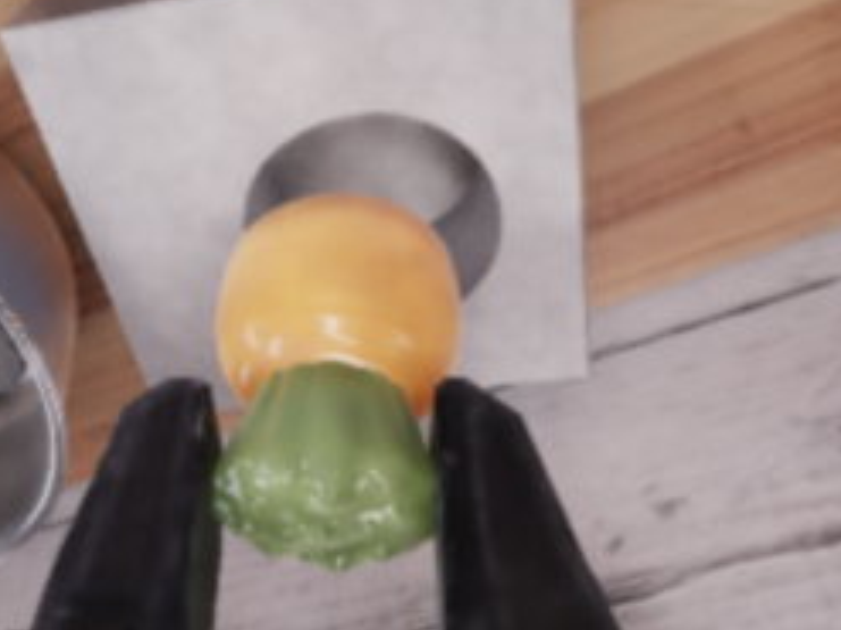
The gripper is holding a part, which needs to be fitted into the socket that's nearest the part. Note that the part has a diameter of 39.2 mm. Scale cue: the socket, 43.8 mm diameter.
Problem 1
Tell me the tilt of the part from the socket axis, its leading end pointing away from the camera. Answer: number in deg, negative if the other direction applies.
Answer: -9.8
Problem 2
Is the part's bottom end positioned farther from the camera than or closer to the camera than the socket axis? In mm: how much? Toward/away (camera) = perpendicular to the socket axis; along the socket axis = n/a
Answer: Farther, 6 mm
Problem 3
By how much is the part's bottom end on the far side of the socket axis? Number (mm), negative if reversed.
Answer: 6
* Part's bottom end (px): (341, 267)
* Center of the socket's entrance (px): (369, 230)
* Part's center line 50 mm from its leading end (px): (326, 549)
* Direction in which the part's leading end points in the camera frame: [0.09, -0.69, 0.72]
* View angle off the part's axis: 46.6 degrees
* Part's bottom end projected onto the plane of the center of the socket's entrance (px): (342, 258)
